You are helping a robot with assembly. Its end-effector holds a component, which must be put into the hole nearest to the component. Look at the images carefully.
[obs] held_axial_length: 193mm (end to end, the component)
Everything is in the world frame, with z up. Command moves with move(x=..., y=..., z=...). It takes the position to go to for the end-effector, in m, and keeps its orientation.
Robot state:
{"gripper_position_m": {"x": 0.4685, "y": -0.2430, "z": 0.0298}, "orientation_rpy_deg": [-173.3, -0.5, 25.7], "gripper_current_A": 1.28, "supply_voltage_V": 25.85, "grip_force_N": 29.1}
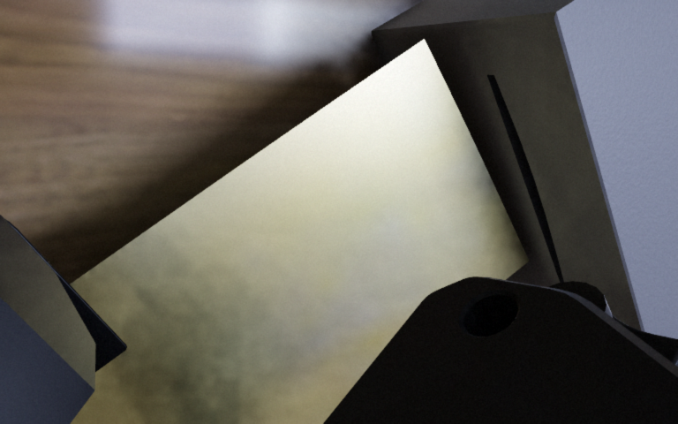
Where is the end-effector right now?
{"x": 0.4685, "y": -0.2430, "z": 0.0298}
